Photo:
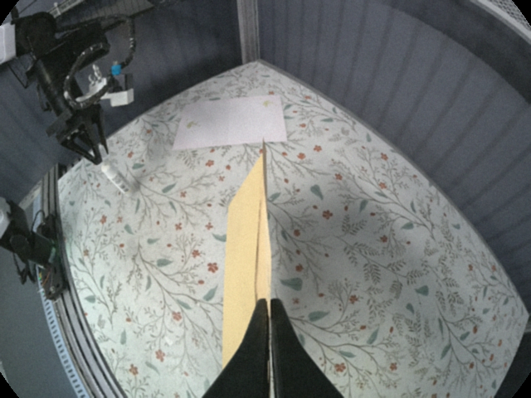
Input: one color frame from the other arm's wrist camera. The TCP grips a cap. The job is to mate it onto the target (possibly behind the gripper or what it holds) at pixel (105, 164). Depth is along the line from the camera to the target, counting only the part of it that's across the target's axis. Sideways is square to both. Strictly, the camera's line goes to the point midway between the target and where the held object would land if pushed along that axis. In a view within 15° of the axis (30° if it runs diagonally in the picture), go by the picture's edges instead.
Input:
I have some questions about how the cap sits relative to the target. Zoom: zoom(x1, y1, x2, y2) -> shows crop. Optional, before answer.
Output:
zoom(50, 130, 150, 230)
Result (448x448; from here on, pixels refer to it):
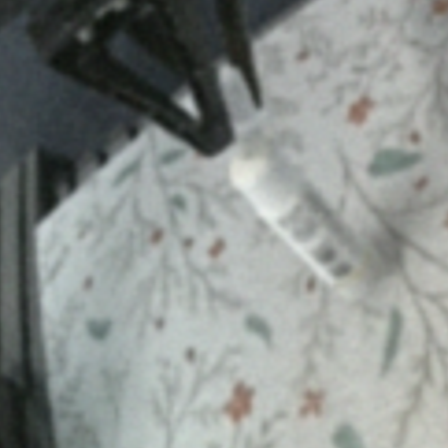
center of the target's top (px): [248, 155]
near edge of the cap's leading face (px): [244, 147]
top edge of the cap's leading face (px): [264, 124]
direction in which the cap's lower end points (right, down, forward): [0.14, 0.77, 0.62]
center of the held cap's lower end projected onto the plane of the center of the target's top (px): [247, 154]
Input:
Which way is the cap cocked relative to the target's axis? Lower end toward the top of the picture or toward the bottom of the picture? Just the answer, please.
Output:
down
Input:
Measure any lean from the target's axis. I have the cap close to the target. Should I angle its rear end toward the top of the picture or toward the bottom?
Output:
Bottom
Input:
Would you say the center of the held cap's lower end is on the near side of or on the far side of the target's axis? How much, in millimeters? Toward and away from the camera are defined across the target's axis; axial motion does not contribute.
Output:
Unclear from this view: somewhere between 7.0 mm to the near side and 4.0 mm to the far side. A closer look or another angle would help.
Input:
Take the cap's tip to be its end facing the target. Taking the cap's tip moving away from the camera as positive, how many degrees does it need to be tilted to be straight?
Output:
19.4°
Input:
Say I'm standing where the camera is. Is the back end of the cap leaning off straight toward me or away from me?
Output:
Away
